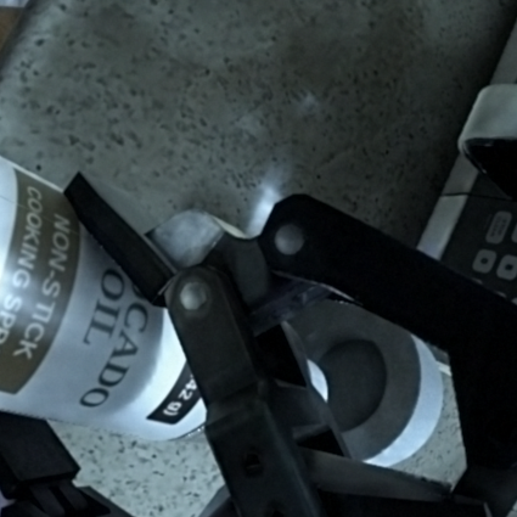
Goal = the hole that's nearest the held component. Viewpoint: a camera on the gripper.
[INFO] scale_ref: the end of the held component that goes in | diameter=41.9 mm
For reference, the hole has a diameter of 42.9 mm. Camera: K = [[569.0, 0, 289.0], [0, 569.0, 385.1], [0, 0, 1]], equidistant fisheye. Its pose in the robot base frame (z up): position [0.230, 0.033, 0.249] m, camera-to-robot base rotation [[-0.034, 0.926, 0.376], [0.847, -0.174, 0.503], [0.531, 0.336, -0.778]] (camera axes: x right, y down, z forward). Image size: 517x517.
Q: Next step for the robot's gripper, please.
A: Tilt the held component's back end 7° toward the camera, pivoting on its leading end. Shift the held component 11.9 mm up in the image and 11.9 mm toward the camera. Then push it straight in.

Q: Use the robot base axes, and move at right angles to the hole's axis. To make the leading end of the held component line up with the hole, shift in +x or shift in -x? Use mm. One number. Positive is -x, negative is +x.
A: 9.5

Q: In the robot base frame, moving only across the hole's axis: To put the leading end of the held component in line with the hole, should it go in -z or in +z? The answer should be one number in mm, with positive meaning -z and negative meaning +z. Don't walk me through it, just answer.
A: -9.1

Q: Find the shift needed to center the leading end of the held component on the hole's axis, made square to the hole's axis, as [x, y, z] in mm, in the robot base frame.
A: [-9.5, 10.4, 9.1]

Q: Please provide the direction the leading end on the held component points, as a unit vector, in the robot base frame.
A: [0.48, 0.82, -0.31]

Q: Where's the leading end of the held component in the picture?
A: (293, 396)

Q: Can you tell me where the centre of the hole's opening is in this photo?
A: (334, 378)

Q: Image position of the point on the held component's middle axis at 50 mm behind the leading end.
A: (215, 368)

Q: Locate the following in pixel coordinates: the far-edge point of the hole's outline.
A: (288, 363)

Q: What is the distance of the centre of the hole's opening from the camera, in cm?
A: 22.3 cm

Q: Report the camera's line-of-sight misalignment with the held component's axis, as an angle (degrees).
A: 32°

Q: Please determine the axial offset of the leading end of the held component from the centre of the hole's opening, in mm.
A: 4.2 mm

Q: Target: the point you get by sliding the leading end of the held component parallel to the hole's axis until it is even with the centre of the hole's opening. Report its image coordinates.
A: (298, 397)

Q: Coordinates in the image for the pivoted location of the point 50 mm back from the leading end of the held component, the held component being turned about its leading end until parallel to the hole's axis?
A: (227, 377)
